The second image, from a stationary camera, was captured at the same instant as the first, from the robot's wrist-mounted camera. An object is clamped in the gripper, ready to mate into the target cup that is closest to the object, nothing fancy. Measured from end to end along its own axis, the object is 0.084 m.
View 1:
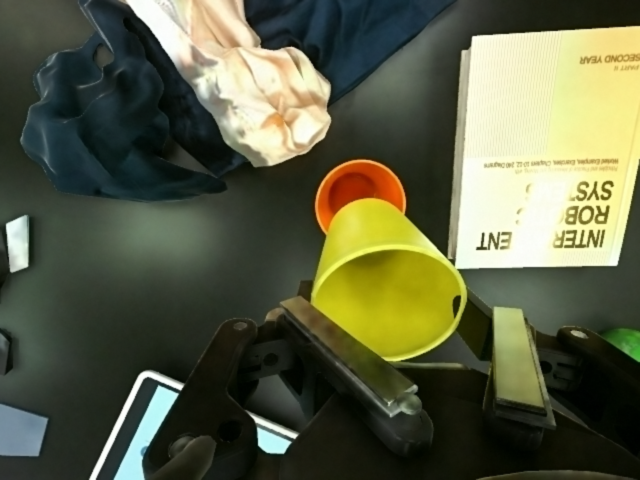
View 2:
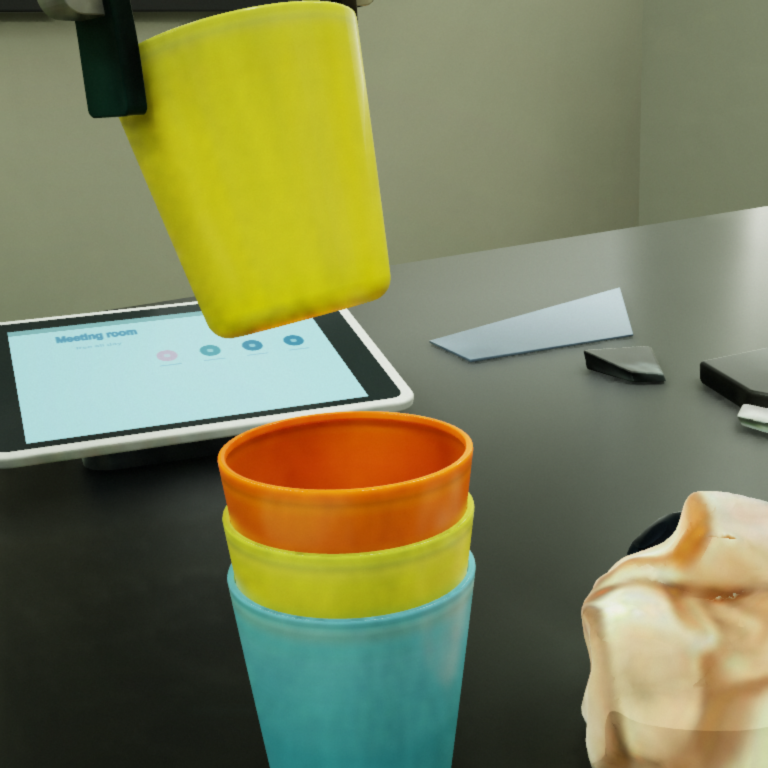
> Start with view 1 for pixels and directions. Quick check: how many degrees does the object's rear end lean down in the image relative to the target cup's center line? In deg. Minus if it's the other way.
+17
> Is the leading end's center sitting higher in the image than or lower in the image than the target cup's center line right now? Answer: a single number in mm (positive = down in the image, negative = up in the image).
+14.3
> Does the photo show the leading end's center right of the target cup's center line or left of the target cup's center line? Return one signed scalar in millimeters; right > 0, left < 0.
+1.2
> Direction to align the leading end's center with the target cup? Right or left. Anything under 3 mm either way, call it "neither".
neither
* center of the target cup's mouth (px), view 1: (360, 206)
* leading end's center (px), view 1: (366, 231)
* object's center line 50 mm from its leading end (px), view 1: (376, 271)
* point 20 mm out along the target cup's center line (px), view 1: (362, 209)
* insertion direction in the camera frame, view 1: [0.03, -0.23, 0.97]
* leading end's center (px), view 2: (304, 319)
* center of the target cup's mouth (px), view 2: (345, 446)
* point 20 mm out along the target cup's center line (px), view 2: (342, 383)
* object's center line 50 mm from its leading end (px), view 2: (260, 158)
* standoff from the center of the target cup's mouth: 38.3 mm
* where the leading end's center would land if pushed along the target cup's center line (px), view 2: (311, 439)
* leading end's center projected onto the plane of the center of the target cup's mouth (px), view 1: (361, 222)
